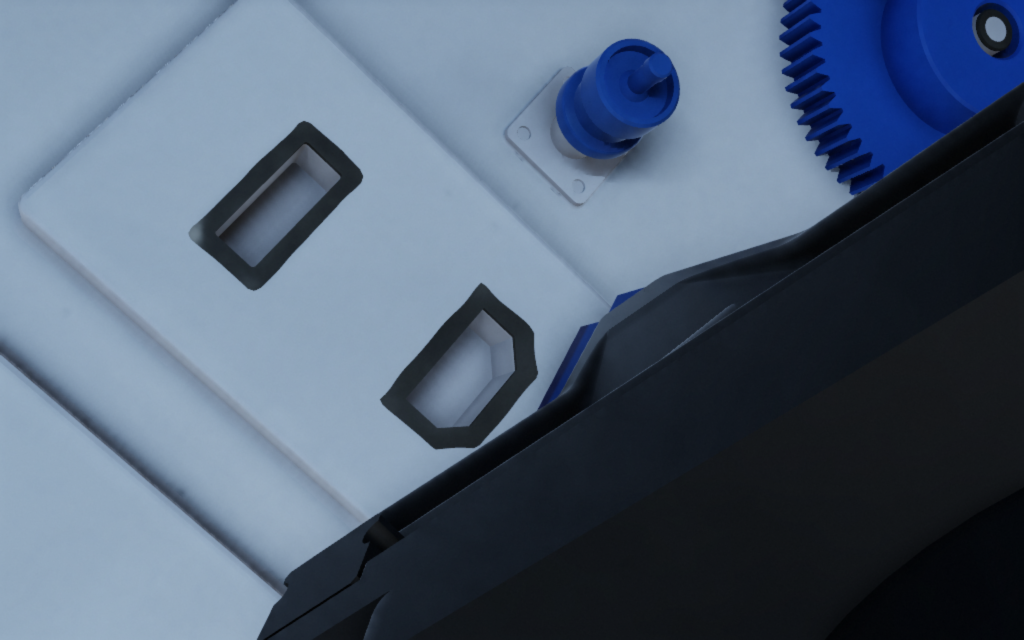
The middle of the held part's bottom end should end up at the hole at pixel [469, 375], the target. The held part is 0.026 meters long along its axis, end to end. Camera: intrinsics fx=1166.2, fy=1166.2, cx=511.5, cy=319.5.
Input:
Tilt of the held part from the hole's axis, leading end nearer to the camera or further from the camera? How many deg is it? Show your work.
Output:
If it were straight, the held part would be seen about 23° from end-on
It's seen about 35° from end-on
Its rear end leans 35 - 23 = 12° further from the camera, so its leading end points nearer to the camera
Answer: 12° nearer

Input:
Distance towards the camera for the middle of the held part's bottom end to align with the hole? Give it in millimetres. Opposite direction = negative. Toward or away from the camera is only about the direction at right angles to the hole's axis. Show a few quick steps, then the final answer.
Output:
Leading end at [576, 385], hole at [469, 375]
Gap along the axis ≈ 4.3 mm
Pushed straight in, it lands at [566, 388]
Its miss has a component of 89.0 px further from the camera
Scale that way ≈ 6.23 px/mm
Offset = 89.0 / 6.23 = 14.3 mm
Answer: 14.3
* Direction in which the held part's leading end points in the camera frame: [-0.52, 0.16, 0.84]
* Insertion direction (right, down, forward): [-0.33, 0.15, 0.93]
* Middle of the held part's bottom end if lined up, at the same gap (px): [478, 372]
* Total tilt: 12°
